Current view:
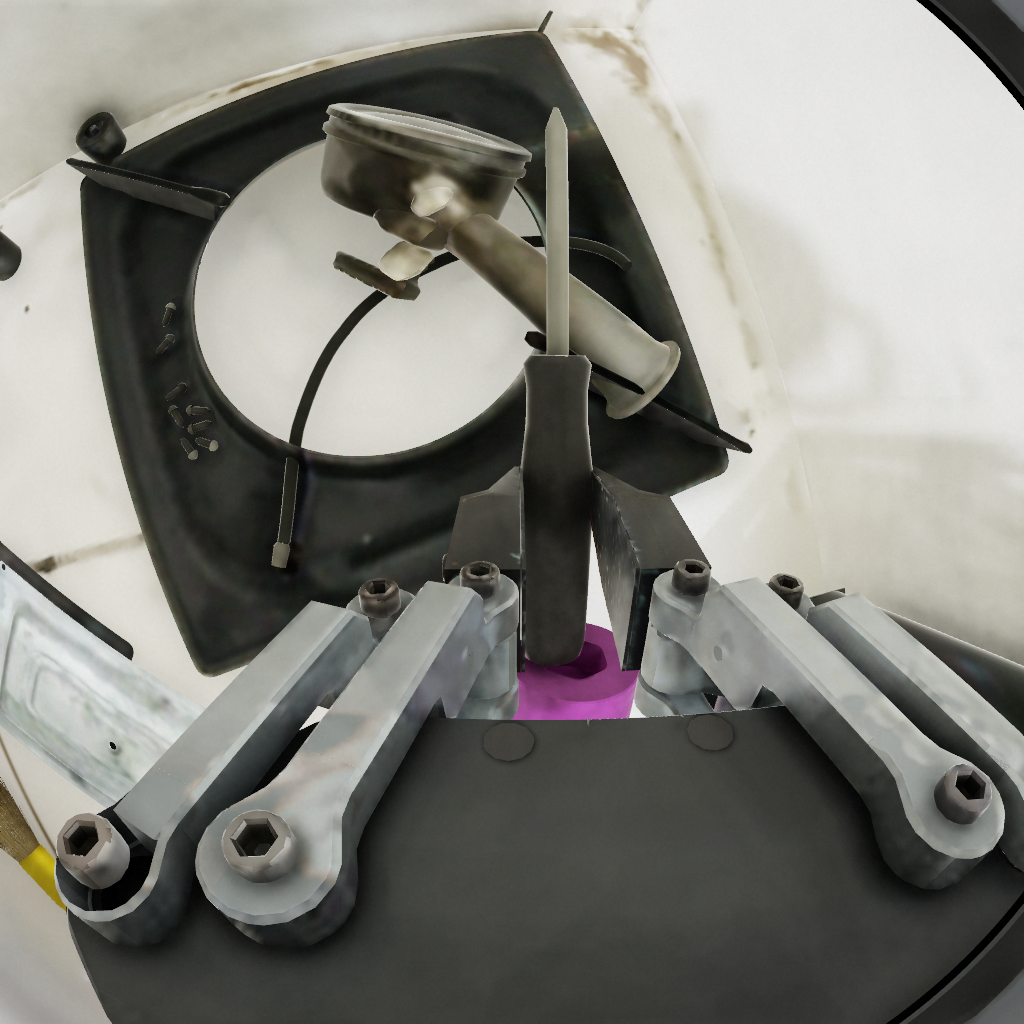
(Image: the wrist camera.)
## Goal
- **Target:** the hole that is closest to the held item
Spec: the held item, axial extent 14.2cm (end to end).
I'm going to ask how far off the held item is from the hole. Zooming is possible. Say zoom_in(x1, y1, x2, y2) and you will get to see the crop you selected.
zoom_in(420, 400, 710, 690)
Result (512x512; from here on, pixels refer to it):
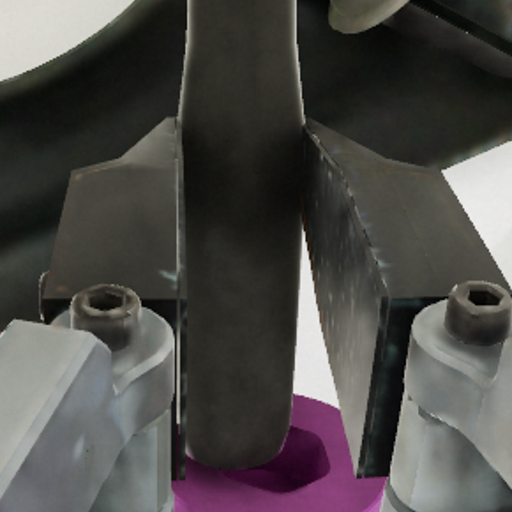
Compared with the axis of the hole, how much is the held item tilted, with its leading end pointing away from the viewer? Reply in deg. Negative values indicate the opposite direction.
-3
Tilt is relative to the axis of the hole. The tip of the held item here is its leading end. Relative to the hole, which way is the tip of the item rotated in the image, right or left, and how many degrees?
Right, 3 degrees
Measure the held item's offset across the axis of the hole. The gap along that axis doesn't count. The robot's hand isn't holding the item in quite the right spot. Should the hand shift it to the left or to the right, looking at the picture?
It should shift it to the right.
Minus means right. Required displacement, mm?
-6.6 mm
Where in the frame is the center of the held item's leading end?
[231, 448]
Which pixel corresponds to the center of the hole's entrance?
[272, 454]
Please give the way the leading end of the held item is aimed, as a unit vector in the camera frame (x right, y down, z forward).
[0.00, 0.95, 0.31]
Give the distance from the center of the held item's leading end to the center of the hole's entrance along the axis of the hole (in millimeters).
1.2 mm
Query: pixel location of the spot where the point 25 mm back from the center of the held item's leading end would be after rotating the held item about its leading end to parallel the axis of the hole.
[244, 311]
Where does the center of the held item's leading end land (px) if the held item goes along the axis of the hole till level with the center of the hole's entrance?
[230, 453]
